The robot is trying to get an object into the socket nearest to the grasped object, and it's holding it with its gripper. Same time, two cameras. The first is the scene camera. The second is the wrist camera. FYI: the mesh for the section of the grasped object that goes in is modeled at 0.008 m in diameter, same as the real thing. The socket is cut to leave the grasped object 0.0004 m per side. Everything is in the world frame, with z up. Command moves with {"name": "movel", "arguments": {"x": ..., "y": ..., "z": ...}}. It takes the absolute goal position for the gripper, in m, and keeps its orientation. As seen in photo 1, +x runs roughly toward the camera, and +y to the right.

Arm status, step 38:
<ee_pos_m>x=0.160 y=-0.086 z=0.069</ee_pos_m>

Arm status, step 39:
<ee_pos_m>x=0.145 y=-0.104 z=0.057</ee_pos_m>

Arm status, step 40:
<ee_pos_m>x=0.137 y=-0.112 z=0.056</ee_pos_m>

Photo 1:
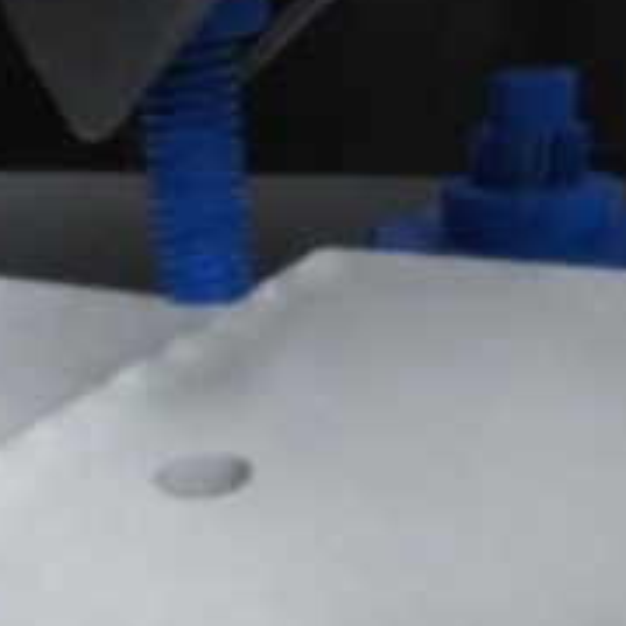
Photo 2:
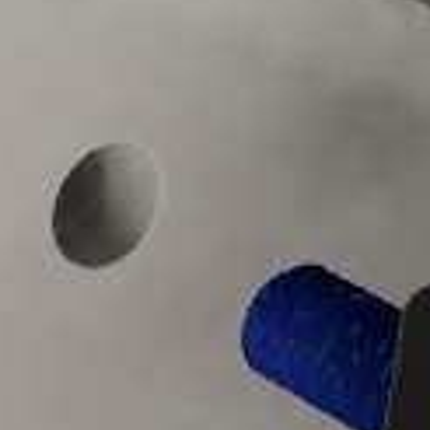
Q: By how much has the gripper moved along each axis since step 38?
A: x=-0.023 y=-0.026 z=-0.013
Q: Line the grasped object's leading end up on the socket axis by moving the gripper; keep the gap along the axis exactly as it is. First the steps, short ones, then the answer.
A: Now at x=0.137 y=-0.112 z=0.056
Move by x=0.001 y=-0.002 z=0.000
x: 0.137 + 0.001 = 0.138
y: -0.112 - 0.002 = -0.114
z: 0.056 + 0.000 = 0.056
Final answer: {"name": "movel", "arguments": {"x": 0.138, "y": -0.114, "z": 0.056}}
